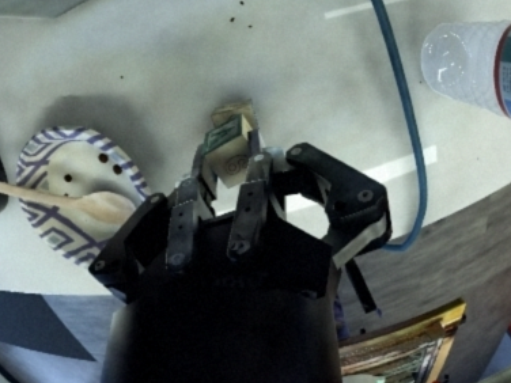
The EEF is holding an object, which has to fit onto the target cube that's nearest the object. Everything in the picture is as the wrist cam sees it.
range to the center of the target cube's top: 21.4 cm
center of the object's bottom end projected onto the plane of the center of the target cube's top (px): (235, 137)

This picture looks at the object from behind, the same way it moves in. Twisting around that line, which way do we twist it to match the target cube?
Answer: Clockwise.

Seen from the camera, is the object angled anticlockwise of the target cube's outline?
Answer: Yes

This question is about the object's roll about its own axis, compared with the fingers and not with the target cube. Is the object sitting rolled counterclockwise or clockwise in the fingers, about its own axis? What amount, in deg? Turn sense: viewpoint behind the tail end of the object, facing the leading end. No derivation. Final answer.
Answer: 8° counterclockwise
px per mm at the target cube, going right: 1.4
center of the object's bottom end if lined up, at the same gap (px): (236, 131)

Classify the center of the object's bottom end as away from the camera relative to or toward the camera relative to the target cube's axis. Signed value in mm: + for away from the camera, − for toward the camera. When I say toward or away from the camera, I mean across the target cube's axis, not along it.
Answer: 6

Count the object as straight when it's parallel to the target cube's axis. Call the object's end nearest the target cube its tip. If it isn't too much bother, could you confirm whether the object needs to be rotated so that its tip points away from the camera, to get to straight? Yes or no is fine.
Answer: Yes

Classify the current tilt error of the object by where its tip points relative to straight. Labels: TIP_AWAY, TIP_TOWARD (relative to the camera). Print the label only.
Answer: TIP_TOWARD
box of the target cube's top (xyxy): [210, 103, 262, 154]

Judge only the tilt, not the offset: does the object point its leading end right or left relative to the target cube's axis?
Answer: left
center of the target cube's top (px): (236, 129)
